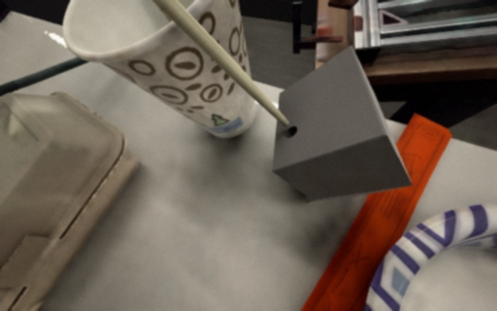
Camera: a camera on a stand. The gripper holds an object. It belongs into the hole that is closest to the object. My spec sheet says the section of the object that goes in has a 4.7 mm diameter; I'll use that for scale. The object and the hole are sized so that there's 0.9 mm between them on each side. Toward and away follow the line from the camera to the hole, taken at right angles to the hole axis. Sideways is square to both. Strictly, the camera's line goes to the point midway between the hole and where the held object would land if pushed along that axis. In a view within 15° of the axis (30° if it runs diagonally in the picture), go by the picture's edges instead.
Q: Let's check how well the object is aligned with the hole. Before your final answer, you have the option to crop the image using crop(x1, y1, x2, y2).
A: crop(220, 60, 320, 160)
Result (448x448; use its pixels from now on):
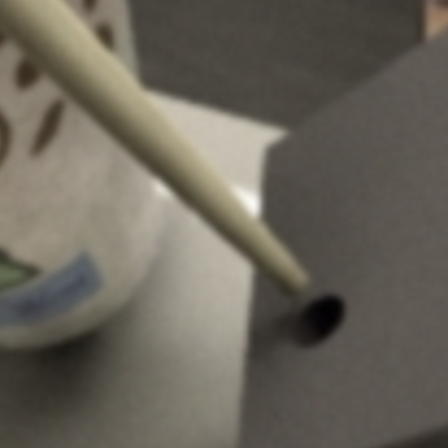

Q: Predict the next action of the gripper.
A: Shift the object 1.1 mm toward the bottom of the picture and 3.8 mm nearer to the camera. Then slide it straight in.

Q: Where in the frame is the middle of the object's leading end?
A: (298, 287)

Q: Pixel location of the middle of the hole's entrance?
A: (317, 321)

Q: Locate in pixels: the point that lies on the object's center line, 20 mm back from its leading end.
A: (174, 160)

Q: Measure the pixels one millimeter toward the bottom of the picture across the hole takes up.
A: 9.9

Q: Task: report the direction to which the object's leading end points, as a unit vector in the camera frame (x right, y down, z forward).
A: [0.70, 0.50, 0.52]

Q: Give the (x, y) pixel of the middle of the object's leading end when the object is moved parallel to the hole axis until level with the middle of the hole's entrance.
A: (310, 298)

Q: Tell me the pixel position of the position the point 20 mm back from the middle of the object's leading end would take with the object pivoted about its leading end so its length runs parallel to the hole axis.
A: (173, 161)
